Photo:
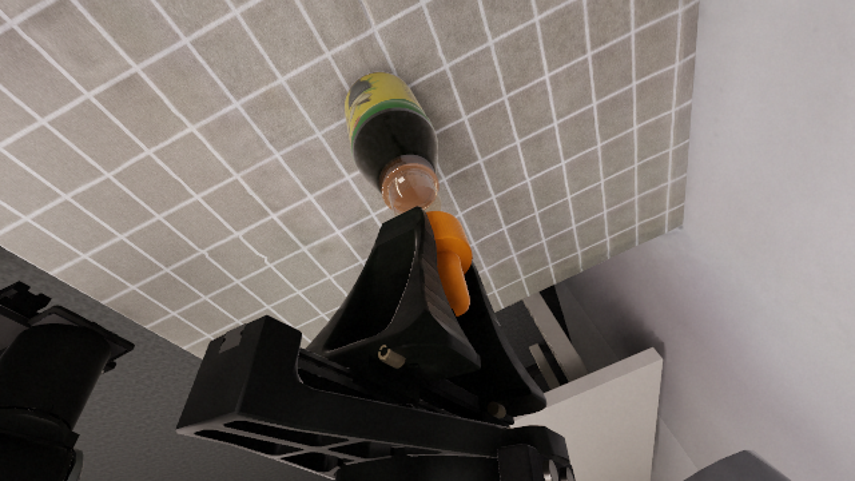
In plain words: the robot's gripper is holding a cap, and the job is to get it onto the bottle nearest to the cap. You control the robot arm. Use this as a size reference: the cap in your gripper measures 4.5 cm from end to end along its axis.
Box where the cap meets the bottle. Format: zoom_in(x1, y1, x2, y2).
zoom_in(290, 120, 520, 350)
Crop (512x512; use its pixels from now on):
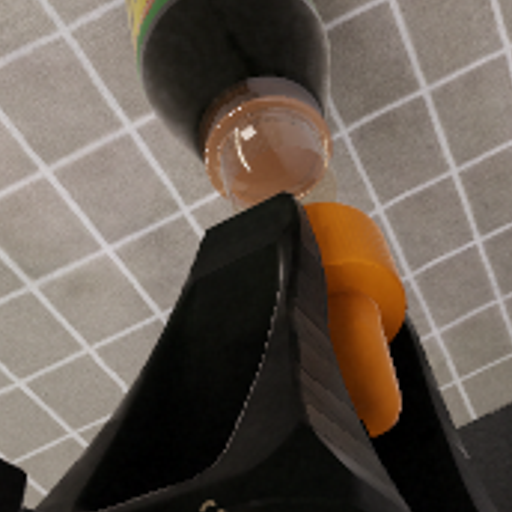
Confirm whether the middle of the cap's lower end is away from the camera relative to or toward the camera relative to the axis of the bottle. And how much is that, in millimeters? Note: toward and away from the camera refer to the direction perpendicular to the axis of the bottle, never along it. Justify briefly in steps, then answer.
Leading end at [311, 263], bottle at [272, 162]
Gap along the axis ≈ 37.8 mm
Pushed straight on, it lands at [275, 167]
Its miss has a component of 6.4 px away from the camera
Scale that way ≈ 3.48 px/mm
Offset = 6.4 / 3.48 = 1.8 mm
Answer: away, 1.8 mm
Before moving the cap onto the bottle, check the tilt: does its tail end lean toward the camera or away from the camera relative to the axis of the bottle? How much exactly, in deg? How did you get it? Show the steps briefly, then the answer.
Leading end at [311, 263]
30 mm back along its center line: [352, 365]
If it were straight, that would be at [350, 364]
The difference has a component of 0.8 px away from the camera
At about 3.71 px/mm, that's 0.8 / 3.71 = 0.2 mm
Its tail end leans asin(0.2 / 30) = 0° that way
Answer: 0°
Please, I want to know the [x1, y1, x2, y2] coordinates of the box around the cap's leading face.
[236, 199, 384, 320]
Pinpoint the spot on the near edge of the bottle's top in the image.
[255, 117]
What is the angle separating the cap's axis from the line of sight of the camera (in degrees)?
41°
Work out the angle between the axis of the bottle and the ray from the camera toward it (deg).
33°
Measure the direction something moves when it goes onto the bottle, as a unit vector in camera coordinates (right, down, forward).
[-0.23, -0.62, 0.75]
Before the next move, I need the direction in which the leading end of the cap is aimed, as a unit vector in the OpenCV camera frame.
[-0.24, -0.62, 0.75]
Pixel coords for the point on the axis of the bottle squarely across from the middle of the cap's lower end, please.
[308, 257]
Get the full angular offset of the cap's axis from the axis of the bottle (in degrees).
1°
